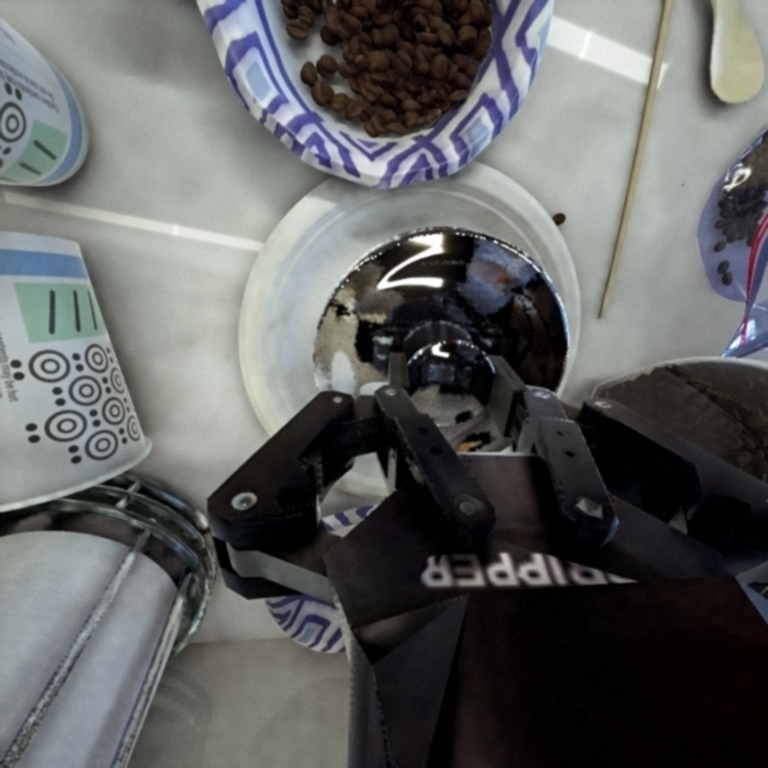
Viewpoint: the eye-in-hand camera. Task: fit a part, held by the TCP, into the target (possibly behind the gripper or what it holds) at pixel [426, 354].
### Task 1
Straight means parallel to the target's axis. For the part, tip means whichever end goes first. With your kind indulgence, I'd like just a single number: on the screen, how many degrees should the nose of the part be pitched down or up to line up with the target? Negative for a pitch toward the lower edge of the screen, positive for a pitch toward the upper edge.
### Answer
-3°
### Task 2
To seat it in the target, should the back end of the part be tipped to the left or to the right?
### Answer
right
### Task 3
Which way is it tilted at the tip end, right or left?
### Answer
right
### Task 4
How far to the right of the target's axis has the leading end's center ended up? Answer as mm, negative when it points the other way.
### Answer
-5.4
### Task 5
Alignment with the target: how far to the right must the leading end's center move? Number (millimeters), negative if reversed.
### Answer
5.4
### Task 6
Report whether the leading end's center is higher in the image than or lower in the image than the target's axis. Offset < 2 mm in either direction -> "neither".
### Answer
Higher
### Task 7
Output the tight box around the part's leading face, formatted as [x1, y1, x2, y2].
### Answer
[317, 227, 554, 453]
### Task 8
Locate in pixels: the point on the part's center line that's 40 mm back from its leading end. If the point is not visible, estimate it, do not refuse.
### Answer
(448, 386)
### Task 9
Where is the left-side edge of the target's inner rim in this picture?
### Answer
(266, 363)
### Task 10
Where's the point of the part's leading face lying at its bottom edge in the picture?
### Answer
(429, 454)
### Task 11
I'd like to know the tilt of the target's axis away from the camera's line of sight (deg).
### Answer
24°
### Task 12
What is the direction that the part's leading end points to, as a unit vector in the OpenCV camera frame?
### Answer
[-0.01, -0.41, 0.91]
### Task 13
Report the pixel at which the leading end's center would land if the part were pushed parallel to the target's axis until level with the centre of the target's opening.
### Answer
(418, 341)
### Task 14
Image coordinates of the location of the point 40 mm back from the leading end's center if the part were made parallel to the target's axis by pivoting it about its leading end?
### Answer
(464, 381)
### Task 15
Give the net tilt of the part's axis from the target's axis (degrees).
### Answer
11°
